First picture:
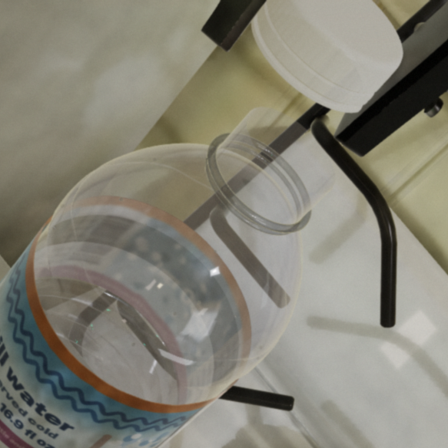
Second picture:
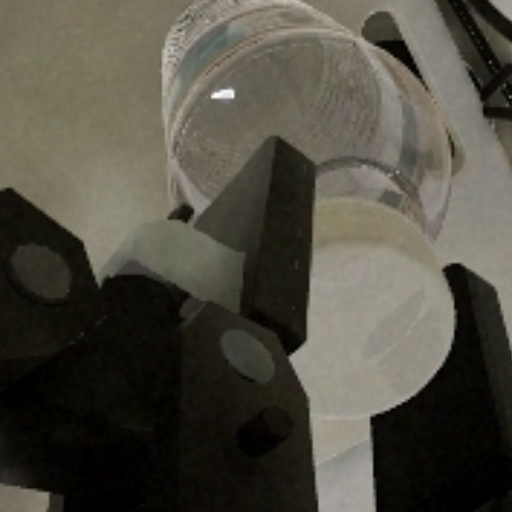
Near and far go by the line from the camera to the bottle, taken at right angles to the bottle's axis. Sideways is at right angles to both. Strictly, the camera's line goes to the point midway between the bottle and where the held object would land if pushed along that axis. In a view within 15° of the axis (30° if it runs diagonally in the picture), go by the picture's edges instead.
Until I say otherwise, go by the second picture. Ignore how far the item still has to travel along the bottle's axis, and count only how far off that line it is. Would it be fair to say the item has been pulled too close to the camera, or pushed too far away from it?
pulled

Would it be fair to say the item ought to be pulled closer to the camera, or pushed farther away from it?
pushed

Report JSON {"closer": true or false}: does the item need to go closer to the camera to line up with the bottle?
{"closer": false}

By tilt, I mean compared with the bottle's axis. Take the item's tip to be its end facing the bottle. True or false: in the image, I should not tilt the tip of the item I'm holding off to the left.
False

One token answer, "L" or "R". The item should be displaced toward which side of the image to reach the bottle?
R

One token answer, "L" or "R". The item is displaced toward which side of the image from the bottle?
L

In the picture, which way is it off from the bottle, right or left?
left
